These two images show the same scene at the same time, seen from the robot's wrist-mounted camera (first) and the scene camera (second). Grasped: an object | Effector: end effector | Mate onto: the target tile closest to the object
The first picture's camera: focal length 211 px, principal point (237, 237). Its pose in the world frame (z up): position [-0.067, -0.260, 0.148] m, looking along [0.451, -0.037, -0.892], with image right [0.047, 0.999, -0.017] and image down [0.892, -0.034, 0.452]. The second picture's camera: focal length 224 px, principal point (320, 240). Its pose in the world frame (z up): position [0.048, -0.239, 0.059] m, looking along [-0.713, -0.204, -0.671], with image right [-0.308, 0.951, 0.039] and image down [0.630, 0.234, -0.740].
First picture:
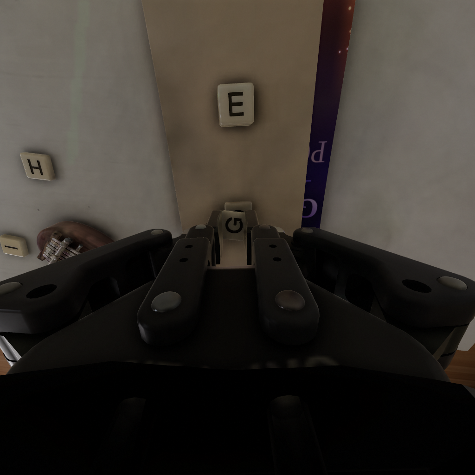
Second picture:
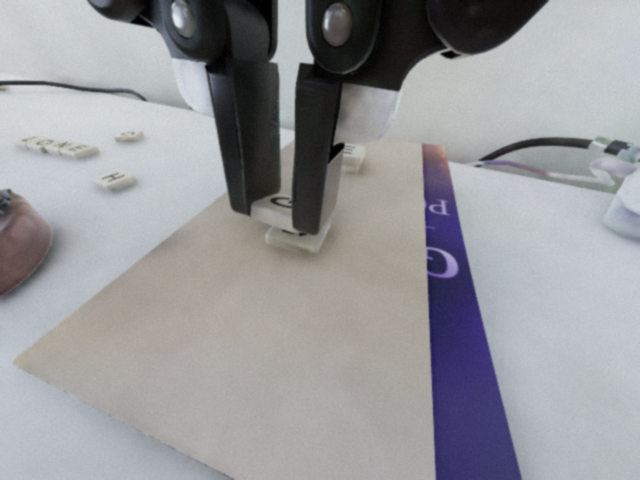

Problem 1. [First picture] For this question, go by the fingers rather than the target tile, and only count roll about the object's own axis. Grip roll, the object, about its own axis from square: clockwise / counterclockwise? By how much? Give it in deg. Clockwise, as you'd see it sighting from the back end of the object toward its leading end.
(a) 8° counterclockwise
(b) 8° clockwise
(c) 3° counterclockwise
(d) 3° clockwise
b
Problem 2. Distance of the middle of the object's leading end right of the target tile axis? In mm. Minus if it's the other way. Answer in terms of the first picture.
-2.6
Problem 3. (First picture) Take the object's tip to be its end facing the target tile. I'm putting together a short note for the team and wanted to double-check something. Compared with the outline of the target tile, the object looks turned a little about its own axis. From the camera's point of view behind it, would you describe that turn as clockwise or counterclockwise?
Clockwise
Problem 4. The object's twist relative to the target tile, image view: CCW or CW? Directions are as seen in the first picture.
CW
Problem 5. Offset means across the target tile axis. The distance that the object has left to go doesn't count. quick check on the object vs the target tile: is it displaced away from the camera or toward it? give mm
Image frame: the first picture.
away from the camera, 4.7 mm
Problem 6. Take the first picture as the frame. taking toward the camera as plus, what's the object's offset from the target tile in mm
-4.7 mm
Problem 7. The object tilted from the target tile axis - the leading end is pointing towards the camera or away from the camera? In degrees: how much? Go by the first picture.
away, 19°
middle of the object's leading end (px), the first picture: (234, 225)
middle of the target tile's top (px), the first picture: (238, 216)
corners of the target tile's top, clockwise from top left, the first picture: (224, 203), (252, 202), (252, 228), (225, 229)
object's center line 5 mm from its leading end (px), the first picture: (234, 226)
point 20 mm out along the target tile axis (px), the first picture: (238, 227)
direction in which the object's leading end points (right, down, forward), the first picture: [0.00, -0.14, 0.99]
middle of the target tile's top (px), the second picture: (299, 225)
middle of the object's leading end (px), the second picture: (285, 217)
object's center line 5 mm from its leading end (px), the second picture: (287, 203)
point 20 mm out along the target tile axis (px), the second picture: (298, 174)
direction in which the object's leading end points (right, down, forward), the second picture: [-0.17, 0.90, 0.41]
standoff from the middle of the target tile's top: 5.9 mm
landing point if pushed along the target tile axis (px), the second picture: (286, 230)
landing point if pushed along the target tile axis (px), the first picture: (234, 222)
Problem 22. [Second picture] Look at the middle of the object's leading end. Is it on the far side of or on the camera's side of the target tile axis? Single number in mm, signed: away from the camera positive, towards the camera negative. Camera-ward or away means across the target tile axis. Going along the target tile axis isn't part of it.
-2.7
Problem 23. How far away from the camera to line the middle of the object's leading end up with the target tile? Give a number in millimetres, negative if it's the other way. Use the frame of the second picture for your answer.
2.7
